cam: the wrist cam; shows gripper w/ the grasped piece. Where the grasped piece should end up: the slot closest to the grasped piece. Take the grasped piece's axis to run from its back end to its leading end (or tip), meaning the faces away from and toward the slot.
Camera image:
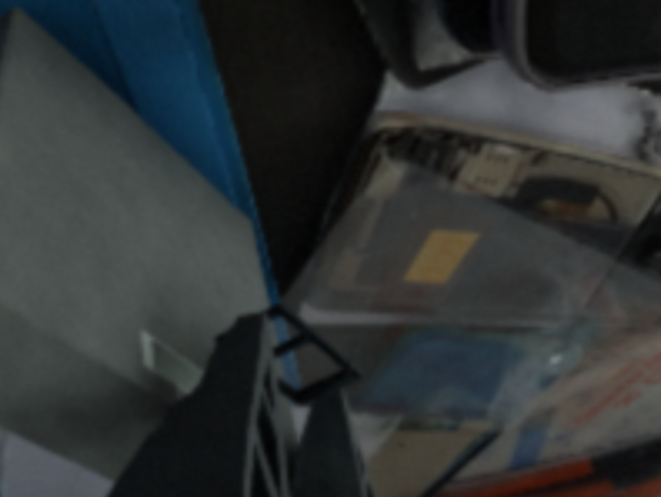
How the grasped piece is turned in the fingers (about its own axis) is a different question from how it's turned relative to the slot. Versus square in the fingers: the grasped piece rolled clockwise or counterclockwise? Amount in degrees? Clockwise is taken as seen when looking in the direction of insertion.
counterclockwise, 1°
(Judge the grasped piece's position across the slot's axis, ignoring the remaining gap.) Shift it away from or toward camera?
Toward
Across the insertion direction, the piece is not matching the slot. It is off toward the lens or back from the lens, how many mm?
Back from the lens, 7 mm.
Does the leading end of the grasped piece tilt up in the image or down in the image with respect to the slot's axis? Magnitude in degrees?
up, 2°
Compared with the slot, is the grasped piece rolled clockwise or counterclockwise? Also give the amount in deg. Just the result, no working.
counterclockwise, 4°
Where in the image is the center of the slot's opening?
[218, 397]
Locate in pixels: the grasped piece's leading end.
[258, 375]
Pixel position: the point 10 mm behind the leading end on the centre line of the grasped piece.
[305, 353]
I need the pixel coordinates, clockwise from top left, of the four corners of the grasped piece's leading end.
[209, 339], [298, 400], [299, 406], [210, 346]
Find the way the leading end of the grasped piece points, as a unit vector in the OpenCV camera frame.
[-0.81, 0.38, 0.44]
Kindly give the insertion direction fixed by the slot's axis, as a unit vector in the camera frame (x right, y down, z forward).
[-0.80, 0.41, 0.43]
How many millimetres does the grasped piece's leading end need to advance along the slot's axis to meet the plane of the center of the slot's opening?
6 mm
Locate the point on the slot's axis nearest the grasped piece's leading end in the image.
[244, 384]
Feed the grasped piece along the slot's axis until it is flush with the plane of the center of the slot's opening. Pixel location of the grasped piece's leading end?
[233, 388]
